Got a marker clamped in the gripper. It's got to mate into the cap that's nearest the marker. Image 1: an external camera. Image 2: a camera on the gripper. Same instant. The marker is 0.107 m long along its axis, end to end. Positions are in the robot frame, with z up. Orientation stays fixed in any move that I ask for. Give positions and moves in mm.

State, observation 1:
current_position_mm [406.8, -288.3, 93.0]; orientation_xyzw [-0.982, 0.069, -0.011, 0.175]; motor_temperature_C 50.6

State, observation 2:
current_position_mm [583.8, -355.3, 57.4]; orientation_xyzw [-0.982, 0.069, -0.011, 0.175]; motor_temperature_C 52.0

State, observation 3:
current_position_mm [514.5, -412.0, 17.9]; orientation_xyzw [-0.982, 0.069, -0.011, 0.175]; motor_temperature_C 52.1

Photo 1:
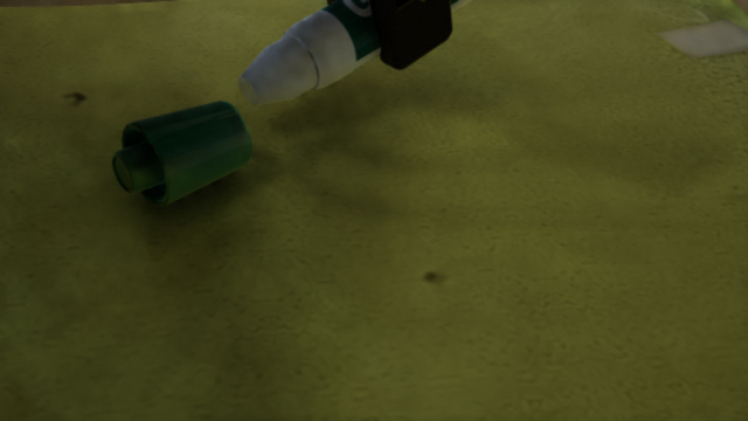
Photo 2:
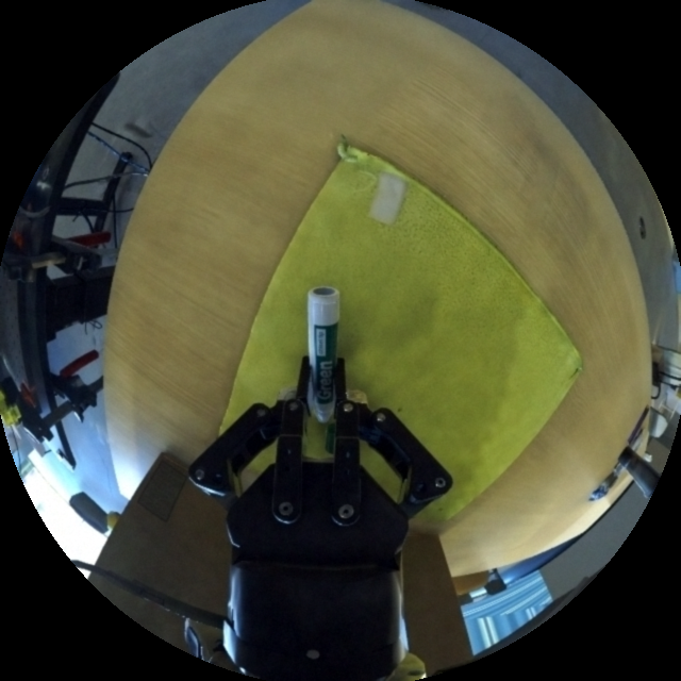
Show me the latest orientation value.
[-0.982, 0.069, -0.011, 0.175]
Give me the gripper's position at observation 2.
[583.8, -355.3, 57.4]
